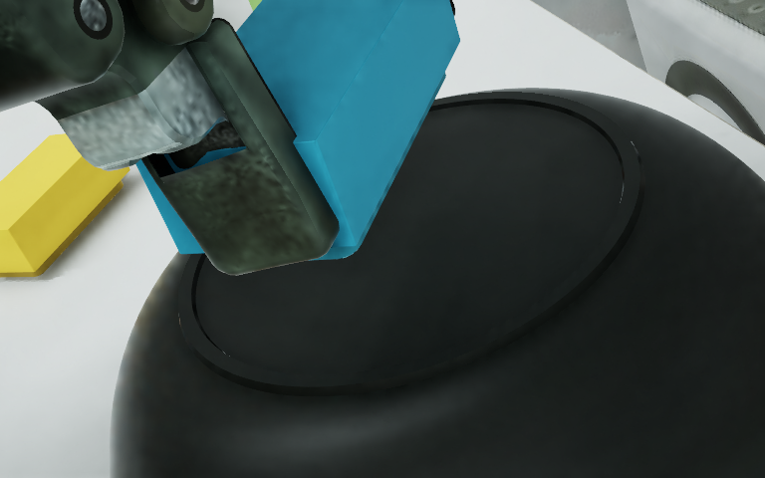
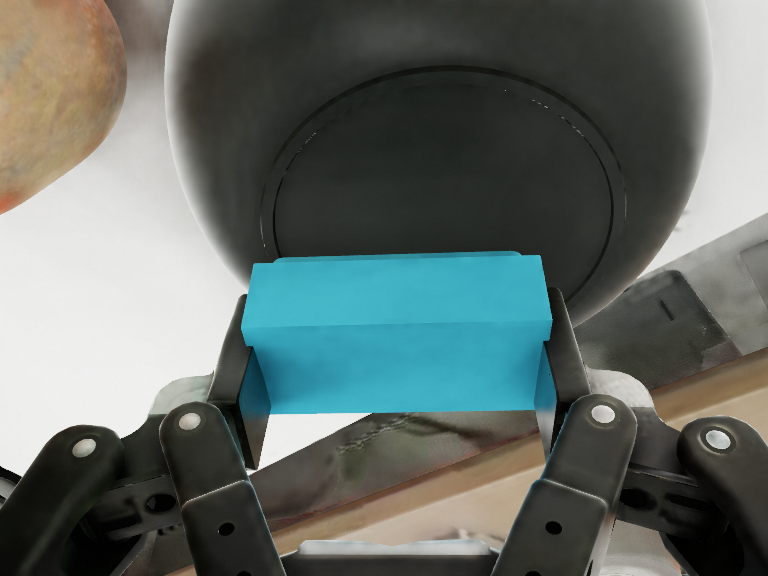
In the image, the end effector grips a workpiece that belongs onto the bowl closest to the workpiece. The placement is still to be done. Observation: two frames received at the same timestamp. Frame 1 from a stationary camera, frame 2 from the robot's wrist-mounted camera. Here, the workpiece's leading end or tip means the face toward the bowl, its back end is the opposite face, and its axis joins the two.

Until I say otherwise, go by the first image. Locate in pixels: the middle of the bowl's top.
(400,221)
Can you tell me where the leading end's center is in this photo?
(340,160)
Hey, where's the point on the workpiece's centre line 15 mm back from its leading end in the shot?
(313,88)
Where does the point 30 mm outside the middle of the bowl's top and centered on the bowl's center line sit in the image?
(350,91)
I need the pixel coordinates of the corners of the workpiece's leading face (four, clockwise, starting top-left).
(329,84), (450,70), (355,260), (210,265)
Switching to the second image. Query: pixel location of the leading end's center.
(398,292)
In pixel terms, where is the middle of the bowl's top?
(441,234)
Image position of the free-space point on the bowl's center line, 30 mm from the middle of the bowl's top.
(446,315)
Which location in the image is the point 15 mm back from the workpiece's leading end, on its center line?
(398,340)
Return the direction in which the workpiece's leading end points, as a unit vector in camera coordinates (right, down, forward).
[0.02, -0.72, 0.69]
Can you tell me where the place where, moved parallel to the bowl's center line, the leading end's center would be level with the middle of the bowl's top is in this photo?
(398,233)
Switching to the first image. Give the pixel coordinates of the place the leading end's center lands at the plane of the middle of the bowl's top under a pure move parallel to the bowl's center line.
(380,257)
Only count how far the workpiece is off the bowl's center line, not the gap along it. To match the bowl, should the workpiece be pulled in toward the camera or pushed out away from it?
Pushed out
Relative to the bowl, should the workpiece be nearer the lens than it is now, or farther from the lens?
Farther
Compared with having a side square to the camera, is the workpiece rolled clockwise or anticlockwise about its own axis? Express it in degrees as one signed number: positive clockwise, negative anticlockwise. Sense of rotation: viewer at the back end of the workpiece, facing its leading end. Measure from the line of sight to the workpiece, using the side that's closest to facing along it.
30
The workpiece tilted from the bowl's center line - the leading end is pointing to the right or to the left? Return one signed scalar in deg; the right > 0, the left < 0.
-2
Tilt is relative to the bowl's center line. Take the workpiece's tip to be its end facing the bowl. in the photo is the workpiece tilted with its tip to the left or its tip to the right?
left
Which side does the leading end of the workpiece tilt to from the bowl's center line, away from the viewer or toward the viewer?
Away
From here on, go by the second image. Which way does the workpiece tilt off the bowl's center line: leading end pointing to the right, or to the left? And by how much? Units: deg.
0 deg
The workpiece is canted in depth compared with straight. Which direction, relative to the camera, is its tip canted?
Toward the camera
